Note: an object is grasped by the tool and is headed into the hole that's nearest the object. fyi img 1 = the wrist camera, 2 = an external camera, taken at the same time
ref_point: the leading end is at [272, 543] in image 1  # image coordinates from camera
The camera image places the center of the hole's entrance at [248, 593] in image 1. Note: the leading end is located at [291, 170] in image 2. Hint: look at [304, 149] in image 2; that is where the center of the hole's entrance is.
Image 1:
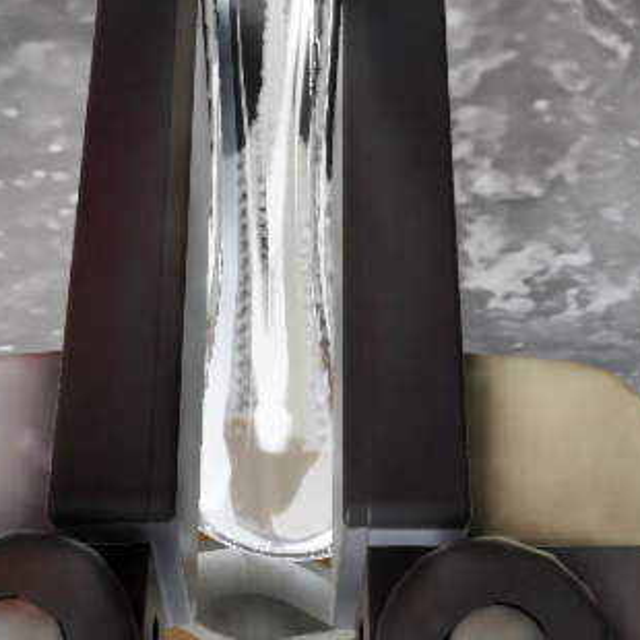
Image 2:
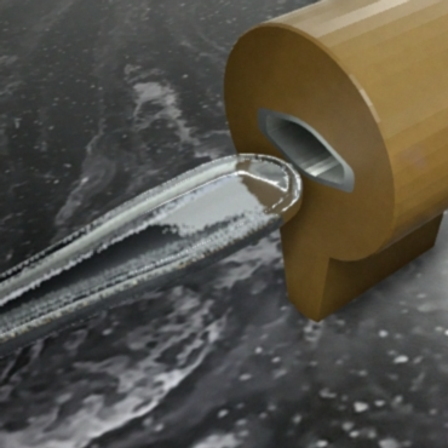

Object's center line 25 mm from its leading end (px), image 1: [269, 446]
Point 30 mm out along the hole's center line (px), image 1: [232, 483]
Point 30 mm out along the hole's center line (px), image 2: [166, 217]
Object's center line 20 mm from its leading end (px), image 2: [202, 214]
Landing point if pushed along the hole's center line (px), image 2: [297, 167]
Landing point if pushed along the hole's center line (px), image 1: [272, 547]

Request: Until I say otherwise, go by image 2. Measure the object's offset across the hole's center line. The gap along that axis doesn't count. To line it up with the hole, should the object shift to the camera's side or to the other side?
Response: the camera's side

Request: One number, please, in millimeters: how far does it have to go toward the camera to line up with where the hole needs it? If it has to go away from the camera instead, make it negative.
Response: +5 mm

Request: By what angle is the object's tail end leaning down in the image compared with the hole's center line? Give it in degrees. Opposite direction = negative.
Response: -1

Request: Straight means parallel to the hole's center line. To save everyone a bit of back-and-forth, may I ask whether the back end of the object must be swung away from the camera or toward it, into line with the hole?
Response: Toward

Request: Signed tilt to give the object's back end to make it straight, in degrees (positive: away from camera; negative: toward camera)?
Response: -2°

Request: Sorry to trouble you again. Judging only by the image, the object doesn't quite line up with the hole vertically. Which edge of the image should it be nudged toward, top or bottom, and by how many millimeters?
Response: Top, 2 mm
